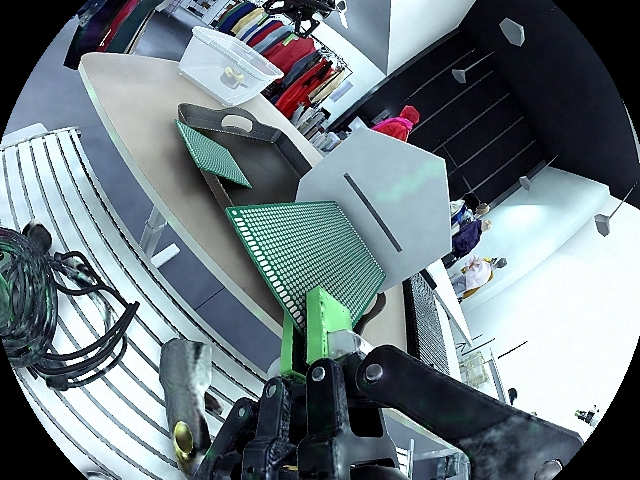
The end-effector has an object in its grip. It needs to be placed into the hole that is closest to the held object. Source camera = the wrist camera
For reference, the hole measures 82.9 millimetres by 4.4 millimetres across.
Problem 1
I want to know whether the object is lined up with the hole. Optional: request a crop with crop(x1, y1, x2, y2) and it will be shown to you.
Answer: crop(210, 90, 460, 340)
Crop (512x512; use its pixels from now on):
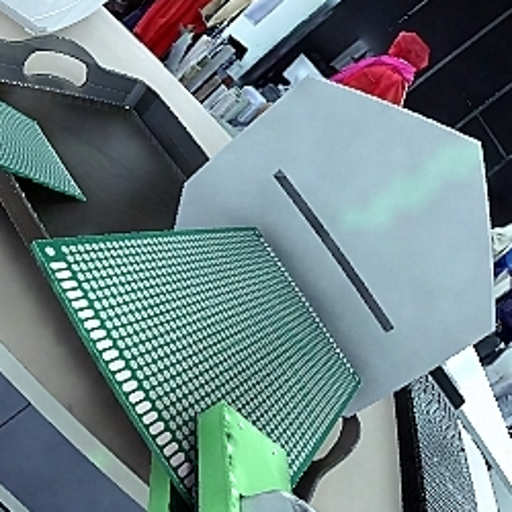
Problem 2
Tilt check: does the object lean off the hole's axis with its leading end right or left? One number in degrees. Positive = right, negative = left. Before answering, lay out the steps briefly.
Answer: Leading end at (308, 303)
50 mm back along its center line: (262, 329)
If it were straight, that would be at (271, 336)
The difference has a component of 9.0 px left
At about 2.95 px/mm, that's 9.0 / 2.95 = 3.1 mm
Its tail end leans asin(3.1 / 50) = 4° that way, so its leading end points right
=> +4
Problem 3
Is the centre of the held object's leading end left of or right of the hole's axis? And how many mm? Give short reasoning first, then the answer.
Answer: Leading end at (308, 303), hole at (334, 249)
Gap along the axis ≈ 6.5 mm
Pushed straight in, it lands at (311, 300)
Its miss has a component of 20.6 px left
Scale that way ≈ 2.29 px/mm
Offset = 20.6 / 2.29 = 9.0 mm
=> left, 9.0 mm
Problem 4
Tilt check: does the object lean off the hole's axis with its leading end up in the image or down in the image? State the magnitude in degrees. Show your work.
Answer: Leading end at (308, 303)
50 mm back along its center line: (262, 329)
If it were straight, that would be at (271, 336)
The difference has a component of 6.2 px up in the image
At about 2.96 px/mm, that's 6.2 / 2.96 = 2.1 mm
Its tail end leans asin(2.1 / 50) = 2° that way, so its leading end points down in the image
=> down, 2°
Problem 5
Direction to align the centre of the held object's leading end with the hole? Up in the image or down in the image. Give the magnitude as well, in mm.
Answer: up, 22.7 mm
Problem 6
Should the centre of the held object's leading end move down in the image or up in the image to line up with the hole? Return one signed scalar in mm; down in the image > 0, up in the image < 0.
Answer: -22.7
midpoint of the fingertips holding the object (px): (218, 447)
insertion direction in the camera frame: [0.40, -0.22, 0.89]
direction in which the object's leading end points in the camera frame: [0.46, -0.17, 0.87]
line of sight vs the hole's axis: 12°
